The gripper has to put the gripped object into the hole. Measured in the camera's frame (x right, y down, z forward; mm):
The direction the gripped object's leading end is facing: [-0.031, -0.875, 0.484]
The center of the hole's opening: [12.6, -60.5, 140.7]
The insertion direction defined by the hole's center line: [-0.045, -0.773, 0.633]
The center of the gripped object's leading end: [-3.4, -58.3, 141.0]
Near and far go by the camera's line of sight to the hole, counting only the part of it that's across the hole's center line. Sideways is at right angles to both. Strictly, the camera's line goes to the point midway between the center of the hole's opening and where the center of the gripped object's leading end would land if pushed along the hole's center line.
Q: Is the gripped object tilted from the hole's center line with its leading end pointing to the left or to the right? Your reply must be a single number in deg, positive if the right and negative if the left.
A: +2

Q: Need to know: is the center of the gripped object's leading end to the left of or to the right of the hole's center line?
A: left

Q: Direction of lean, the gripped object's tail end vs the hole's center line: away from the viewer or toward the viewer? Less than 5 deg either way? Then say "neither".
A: away
